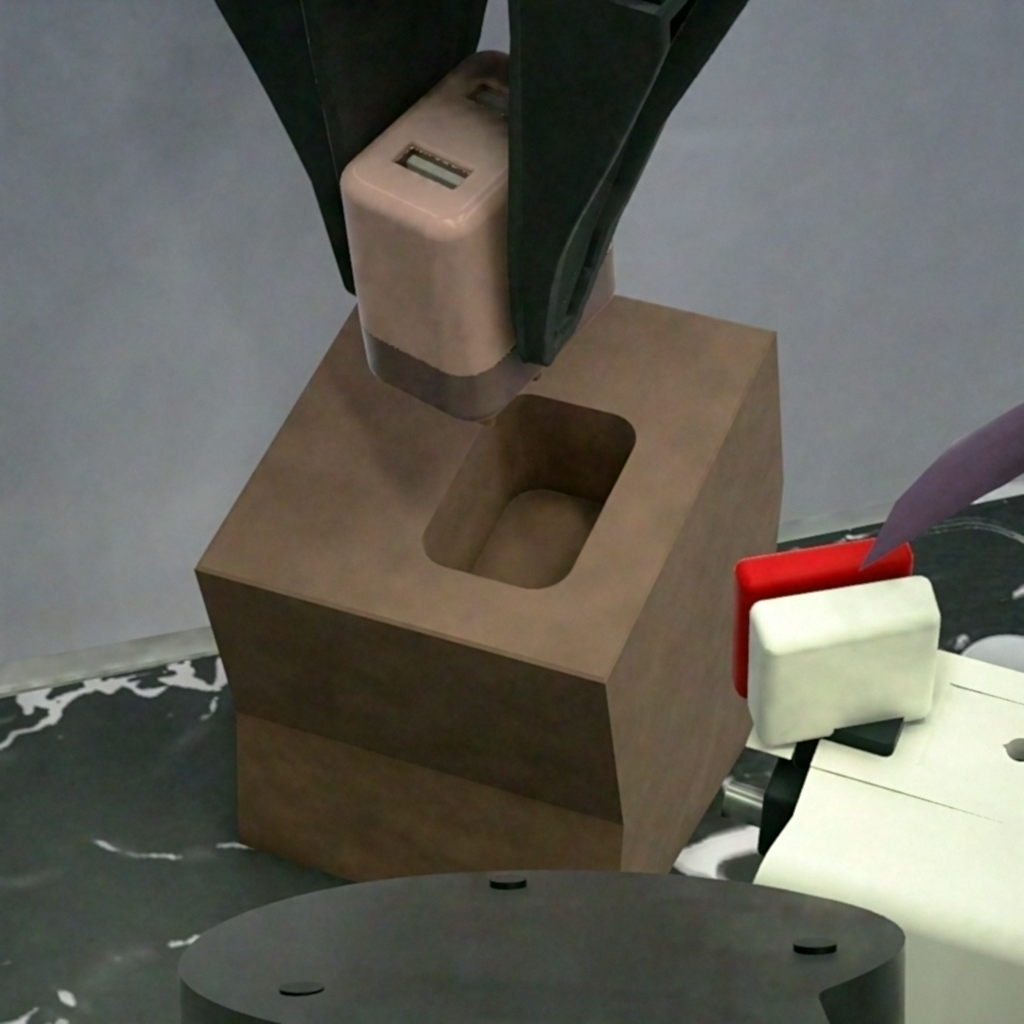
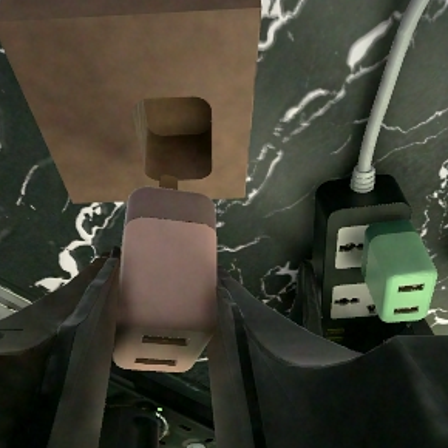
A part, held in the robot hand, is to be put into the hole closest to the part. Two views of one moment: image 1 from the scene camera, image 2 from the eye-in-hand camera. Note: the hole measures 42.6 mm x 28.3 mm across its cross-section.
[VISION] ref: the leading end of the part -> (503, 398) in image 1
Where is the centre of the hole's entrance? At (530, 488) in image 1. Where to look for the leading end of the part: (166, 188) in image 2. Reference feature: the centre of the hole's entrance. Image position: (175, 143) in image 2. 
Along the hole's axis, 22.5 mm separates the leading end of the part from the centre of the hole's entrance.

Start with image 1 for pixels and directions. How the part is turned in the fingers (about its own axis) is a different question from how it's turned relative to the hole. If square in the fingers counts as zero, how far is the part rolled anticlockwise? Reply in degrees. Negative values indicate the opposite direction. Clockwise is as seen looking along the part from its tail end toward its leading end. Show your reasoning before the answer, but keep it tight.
Across its leading end, its midline runs from (489, 391) to (518, 405)
Square in the fingers, that would run from (487, 392) to (519, 403)
So it's rolled about 9° clockwise
So: -9
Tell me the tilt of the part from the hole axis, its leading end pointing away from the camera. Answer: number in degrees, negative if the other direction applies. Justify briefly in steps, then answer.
If it were straight, the part would be seen about 43° from end-on
It's seen about 43° from end-on
Its tail end leans 43 - 43 = 0°
So: 0
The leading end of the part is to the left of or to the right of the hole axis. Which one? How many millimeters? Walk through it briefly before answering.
Leading end at (503, 398), hole at (530, 488)
Gap along the axis ≈ 22.5 mm
Pushed straight in, it lands at (516, 483)
Its miss has a component of 12.4 px to the left
Scale that way ≈ 5.61 px/mm
Offset = 12.4 / 5.61 = 2.2 mm
So: left, 2.2 mm
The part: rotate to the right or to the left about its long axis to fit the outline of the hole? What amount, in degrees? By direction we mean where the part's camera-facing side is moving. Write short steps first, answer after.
Across its leading end, its midline runs from (489, 391) to (518, 405)
Matched to the hole, that would run from (486, 394) to (520, 402)
So it's rolled about 15° to the left
So: right, 15°
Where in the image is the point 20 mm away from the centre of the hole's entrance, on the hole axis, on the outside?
(518, 413)
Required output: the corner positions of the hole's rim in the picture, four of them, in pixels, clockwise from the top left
(504, 386), (647, 421), (557, 597), (409, 557)
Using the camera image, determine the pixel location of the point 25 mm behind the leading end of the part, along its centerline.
(489, 295)
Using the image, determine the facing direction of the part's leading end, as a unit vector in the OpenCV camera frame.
[0.09, 0.65, 0.75]
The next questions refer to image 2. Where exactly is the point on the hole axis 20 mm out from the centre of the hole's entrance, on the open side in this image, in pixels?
(174, 183)
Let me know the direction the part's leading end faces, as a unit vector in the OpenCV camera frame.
[0.00, -0.86, 0.52]
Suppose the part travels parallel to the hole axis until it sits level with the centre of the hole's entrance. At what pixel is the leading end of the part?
(167, 142)
